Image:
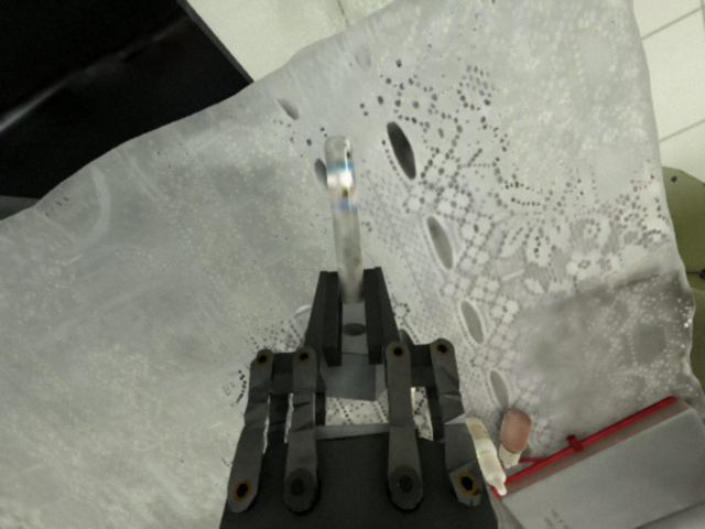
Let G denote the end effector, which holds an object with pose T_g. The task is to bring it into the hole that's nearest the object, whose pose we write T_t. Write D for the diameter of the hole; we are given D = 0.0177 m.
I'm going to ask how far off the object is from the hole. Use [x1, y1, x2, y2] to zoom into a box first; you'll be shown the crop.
[270, 140, 470, 340]
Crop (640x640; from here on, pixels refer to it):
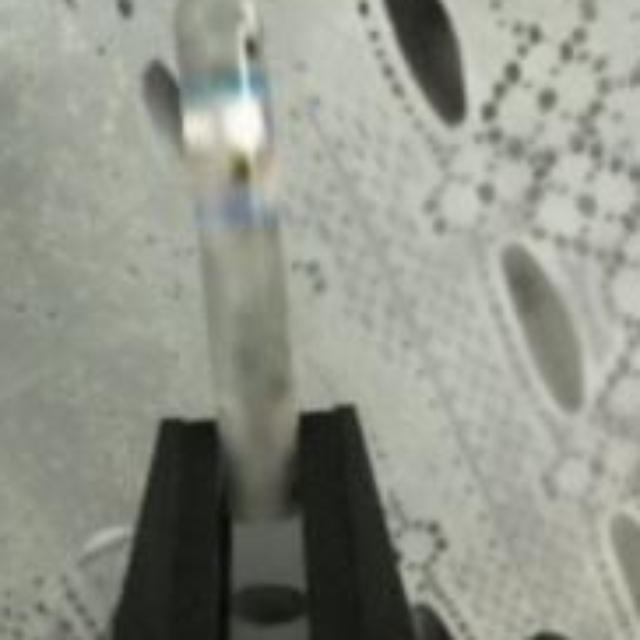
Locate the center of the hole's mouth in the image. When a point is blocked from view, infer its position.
(269, 603)
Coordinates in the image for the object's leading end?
(266, 507)
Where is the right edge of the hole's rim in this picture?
(310, 602)
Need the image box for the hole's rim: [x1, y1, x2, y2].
[228, 583, 310, 625]
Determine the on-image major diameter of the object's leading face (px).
81
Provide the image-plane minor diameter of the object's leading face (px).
37
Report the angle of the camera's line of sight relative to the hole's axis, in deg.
61
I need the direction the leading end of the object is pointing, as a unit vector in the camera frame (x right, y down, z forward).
[0.09, 0.94, 0.33]
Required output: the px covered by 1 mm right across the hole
4.6
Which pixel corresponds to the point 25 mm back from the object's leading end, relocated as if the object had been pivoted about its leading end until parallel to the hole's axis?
(265, 391)
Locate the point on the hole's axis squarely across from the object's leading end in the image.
(268, 508)
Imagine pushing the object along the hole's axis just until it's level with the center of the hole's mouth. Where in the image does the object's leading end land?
(267, 601)
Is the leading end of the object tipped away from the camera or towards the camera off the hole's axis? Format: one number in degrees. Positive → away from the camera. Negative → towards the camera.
+4
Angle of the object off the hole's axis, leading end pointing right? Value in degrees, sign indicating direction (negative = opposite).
+4
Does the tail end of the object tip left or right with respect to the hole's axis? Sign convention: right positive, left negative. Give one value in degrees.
-4
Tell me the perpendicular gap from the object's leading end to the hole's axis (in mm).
1.0
